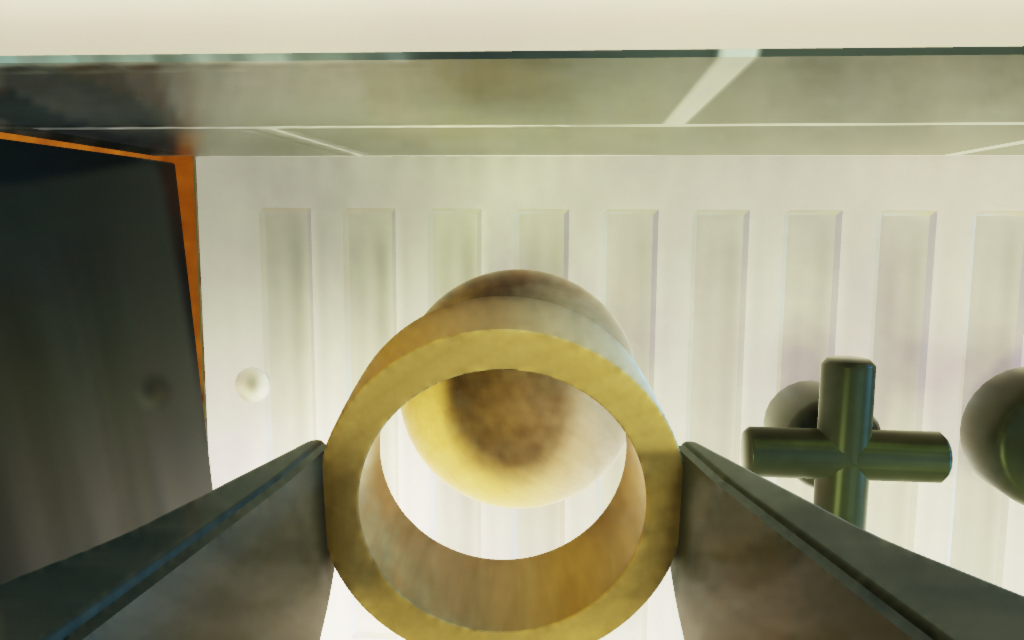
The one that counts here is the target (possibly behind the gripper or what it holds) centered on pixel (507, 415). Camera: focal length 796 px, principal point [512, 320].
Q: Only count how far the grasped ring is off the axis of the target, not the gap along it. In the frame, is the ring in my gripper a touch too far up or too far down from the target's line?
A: down

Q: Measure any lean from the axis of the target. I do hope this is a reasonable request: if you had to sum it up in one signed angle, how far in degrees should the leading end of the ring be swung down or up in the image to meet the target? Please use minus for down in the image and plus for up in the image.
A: -7.7°

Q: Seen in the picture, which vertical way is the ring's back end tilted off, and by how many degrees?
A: Down, 7.7°

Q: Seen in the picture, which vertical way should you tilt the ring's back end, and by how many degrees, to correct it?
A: Up, 7.7°

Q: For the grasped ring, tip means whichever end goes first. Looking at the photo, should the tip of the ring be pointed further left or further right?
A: It should be pointed further right.

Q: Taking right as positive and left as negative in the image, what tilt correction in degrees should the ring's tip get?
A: 5.1°

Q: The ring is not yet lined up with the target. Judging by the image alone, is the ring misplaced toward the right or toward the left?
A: Toward the right
